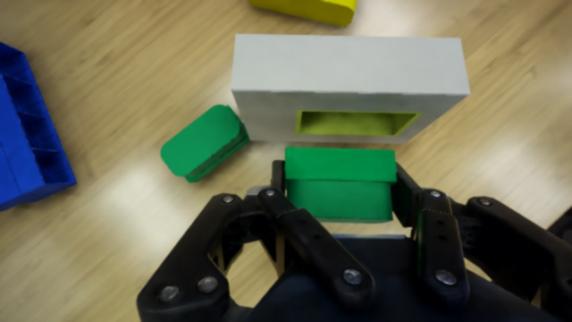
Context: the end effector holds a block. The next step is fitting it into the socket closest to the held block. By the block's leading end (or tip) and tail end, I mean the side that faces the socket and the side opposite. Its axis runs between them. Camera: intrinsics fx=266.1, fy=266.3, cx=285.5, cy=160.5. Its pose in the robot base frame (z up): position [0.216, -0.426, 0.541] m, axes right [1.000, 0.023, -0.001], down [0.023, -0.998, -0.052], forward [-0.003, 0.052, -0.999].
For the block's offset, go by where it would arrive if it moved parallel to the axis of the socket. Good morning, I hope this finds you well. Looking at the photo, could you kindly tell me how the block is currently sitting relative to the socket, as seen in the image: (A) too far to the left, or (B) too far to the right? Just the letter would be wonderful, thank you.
A
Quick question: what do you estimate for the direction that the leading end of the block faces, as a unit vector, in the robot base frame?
[0.00, 0.97, -0.26]
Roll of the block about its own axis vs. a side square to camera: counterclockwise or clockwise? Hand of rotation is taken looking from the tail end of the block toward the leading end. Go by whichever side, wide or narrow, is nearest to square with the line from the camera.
Clockwise
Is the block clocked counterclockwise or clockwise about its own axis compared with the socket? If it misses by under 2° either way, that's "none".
none
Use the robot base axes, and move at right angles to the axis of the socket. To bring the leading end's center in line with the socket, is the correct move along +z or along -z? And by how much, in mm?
-z, 0.1 mm
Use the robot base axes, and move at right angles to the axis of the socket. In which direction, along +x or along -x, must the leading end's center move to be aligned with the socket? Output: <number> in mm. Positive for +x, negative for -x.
+11.7
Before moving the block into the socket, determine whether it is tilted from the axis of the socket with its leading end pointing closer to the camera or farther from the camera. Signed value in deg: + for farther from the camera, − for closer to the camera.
+2
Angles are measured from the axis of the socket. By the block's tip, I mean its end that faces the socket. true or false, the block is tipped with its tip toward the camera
false
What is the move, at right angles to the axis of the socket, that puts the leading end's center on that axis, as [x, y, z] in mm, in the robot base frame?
[11.7, 0.0, -0.1]
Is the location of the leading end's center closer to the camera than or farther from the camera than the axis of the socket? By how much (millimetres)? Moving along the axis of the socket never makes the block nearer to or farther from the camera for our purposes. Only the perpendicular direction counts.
Closer, 2.6 mm
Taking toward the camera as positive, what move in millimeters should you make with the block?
-2.6 mm
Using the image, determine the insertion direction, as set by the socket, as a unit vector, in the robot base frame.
[0.00, 0.98, -0.22]
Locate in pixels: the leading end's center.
(335, 156)
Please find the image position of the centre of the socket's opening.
(352, 124)
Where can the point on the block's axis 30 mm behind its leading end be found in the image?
(336, 204)
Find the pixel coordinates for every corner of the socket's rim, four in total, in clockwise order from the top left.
(302, 111), (417, 113), (393, 135), (299, 133)
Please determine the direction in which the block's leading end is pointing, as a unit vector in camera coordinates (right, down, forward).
[0.03, -0.95, 0.31]
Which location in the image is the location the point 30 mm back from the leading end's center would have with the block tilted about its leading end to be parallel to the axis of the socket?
(336, 205)
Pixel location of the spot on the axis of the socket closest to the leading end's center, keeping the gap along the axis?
(353, 157)
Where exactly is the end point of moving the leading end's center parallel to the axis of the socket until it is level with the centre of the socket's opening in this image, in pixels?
(334, 124)
